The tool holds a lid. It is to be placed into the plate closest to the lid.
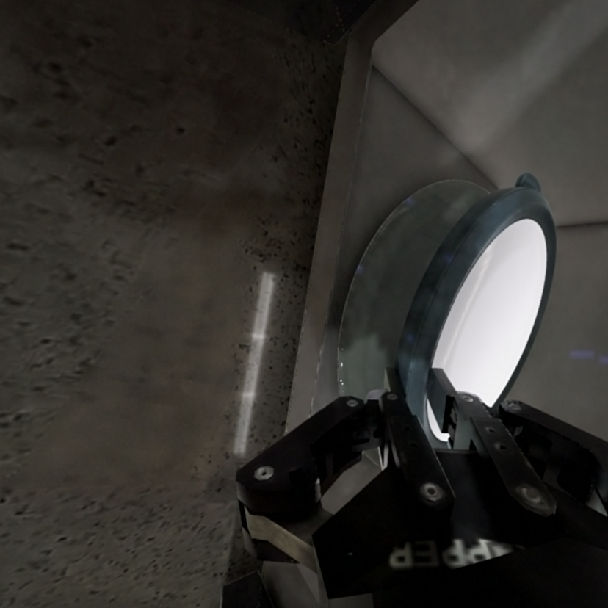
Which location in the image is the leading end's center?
[481, 330]
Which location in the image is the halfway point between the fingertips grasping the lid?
[411, 382]
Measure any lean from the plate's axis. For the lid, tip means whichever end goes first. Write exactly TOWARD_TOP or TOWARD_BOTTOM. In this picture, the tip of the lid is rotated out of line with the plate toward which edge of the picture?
TOWARD_TOP
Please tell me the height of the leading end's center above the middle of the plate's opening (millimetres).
26.9
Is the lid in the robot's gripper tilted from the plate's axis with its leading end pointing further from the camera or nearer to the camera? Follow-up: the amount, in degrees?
5.7° nearer
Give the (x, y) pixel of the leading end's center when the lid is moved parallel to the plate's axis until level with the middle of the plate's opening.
[454, 325]
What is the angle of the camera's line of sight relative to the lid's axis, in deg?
68.6
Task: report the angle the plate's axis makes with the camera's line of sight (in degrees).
58.7
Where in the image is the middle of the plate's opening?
[457, 338]
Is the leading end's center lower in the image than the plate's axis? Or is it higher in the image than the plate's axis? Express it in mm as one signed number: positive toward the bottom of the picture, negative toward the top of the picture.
-11.2
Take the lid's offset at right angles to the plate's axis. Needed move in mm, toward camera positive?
-9.5 mm
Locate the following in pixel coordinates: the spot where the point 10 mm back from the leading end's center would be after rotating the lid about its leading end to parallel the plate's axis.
[493, 332]
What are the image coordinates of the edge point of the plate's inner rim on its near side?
[356, 320]
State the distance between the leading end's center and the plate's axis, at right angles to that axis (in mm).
14.7
